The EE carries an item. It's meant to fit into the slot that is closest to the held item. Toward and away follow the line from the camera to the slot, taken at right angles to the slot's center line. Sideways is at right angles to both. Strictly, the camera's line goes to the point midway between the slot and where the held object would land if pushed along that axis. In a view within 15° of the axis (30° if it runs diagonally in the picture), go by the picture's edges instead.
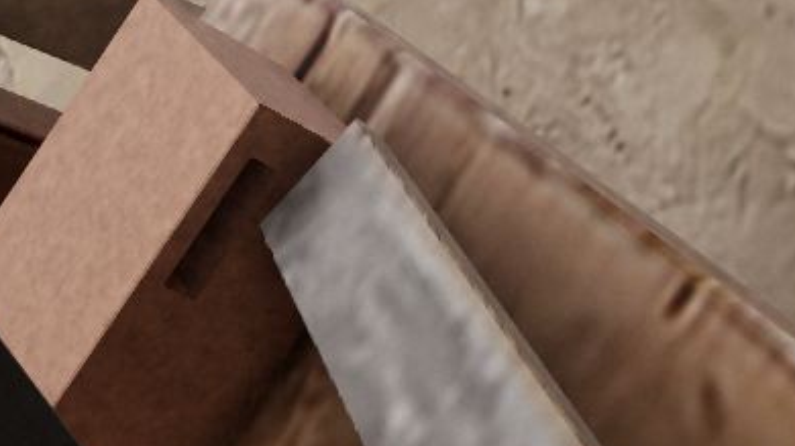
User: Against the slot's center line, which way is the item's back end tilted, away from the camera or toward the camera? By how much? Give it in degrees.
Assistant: Toward, 6°

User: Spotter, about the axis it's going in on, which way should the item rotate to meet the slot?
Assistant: Counterclockwise

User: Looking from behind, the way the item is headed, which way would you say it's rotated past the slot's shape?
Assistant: Clockwise.

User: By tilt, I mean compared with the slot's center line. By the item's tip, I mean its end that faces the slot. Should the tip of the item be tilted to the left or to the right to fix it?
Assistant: The tip should be tilted to the left.

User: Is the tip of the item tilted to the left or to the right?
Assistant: The tip is tilted to the right.

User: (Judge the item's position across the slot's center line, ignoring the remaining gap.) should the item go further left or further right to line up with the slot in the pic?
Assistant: further left
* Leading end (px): [320, 176]
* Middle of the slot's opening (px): [222, 229]
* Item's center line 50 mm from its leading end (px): [438, 383]
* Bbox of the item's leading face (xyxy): [262, 118, 379, 234]
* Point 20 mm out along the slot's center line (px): [285, 302]
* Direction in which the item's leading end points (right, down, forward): [-0.29, -0.43, 0.85]
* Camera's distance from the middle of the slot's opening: 27.0 cm
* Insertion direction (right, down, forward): [-0.46, -0.41, 0.79]
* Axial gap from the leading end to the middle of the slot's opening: 2.6 mm
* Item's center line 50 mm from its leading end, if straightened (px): [507, 368]
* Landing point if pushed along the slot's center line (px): [311, 168]
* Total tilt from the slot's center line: 10°
